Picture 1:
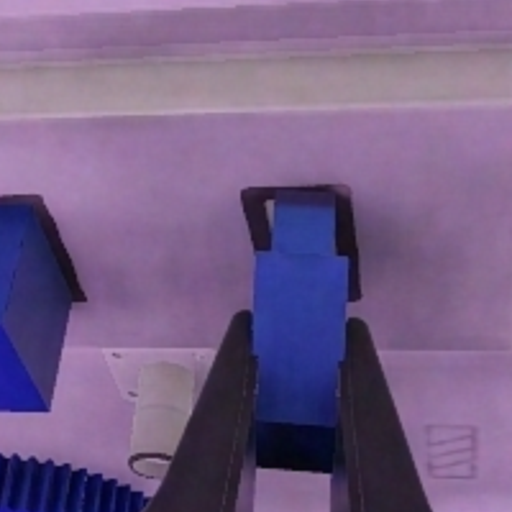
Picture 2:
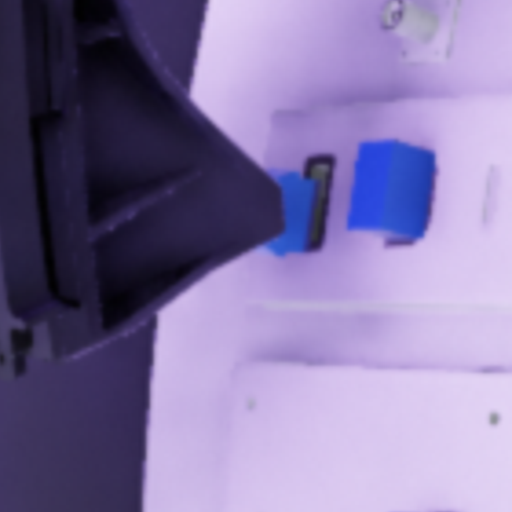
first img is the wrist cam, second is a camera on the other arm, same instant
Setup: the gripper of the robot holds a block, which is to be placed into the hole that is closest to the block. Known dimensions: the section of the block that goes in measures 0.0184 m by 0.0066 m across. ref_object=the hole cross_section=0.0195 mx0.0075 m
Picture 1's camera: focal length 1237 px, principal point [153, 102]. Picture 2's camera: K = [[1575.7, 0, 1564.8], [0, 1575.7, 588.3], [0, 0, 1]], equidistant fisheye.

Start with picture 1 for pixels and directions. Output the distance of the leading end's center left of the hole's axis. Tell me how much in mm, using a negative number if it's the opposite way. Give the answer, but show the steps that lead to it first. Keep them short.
Leading end at [303, 242], hole at [304, 247]
Gap along the axis ≈ 1.6 mm
Pushed straight in, it lands at [303, 230]
Its miss has a component of 2.0 px left
Scale that way ≈ 8.6 px/mm
Offset = 2.0 / 8.6 = 0.2 mm
Final answer: 0.2
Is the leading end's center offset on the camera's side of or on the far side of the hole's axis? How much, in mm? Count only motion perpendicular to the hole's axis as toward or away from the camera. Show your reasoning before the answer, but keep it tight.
Picture 1: leading end at [303, 242], hole at [304, 247]
Picture 2: leading end at [307, 216], hole at [313, 202]
Let g be the gap along the axis, d the offset away from picture 1's camera, and s the offset to the right in picture 1
s ≈ -0.2 mm
In picture 1 it looks -0.6 mm out along the axis: 0.83 g + 0.55 d = -0.6
In picture 2 it looks 3.5 mm across the axis (down is positive): -1.0 d + 0.05 s = 3.5
Solving: g = 1.6 mm, d = -3.5 mm
Final answer: 3.5 mm to the camera's side
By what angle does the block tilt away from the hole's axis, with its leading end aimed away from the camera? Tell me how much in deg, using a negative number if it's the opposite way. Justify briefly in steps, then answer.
Leading end at [303, 242]
20 mm back along its center line: [295, 395]
If it were straight, that would be at [295, 401]
The difference has a component of 5.7 px towards the camera
At about 4.44 px/mm, that's 5.7 / 4.44 = 1.3 mm
Its tail end leans asin(1.3 / 20) = 4° that way, so its leading end points away from the camera
Final answer: 4
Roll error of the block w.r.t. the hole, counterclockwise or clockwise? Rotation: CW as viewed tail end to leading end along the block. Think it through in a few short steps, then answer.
Across its leading end, its midline runs from [274, 240] to [331, 244]
Matched to the hole, that would run from [274, 242] to [331, 241]
So it's rolled about 7° clockwise
Final answer: clockwise
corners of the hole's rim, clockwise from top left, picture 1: [263, 200], [330, 199], [342, 291], [281, 291]
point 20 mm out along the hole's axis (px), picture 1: [297, 403]
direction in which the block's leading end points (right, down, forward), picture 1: [0.12, -0.72, 0.68]
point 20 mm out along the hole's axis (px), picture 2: [260, 190]
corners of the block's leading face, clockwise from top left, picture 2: [305, 178], [321, 180], [309, 254], [293, 251]
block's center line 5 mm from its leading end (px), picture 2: [293, 214]
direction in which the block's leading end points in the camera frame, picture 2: [0.03, -0.11, 0.99]
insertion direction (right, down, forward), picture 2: [0.02, -0.04, 1.00]
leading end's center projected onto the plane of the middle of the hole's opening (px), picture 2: [311, 217]
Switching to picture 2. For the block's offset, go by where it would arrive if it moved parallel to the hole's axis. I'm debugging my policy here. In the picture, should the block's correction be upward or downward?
Upward
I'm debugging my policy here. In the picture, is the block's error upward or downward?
Downward
